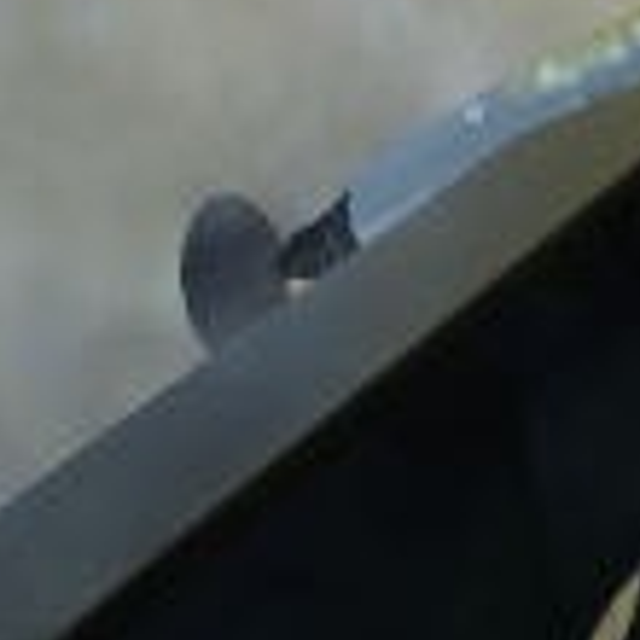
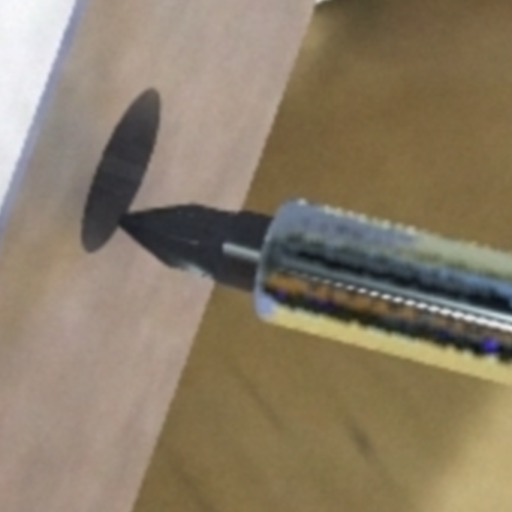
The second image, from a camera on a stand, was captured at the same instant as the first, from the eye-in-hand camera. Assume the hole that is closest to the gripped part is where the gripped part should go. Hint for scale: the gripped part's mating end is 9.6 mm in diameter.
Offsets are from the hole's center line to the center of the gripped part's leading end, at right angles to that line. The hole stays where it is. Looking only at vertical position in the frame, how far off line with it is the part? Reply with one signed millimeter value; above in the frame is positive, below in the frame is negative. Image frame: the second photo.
-3 mm
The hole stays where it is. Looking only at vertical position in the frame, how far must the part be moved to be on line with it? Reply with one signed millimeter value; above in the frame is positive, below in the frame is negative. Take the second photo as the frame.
+3 mm
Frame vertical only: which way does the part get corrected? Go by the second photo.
Toward the top
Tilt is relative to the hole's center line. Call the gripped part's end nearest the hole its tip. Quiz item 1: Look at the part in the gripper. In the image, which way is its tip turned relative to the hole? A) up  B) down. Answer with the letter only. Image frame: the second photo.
B
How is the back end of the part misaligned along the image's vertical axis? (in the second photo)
Tilted up
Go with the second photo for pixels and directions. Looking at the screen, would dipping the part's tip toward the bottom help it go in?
No
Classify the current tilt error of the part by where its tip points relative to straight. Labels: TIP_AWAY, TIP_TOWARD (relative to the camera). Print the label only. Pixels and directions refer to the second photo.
TIP_AWAY
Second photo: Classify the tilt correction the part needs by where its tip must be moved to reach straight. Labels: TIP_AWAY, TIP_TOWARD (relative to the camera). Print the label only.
TIP_TOWARD
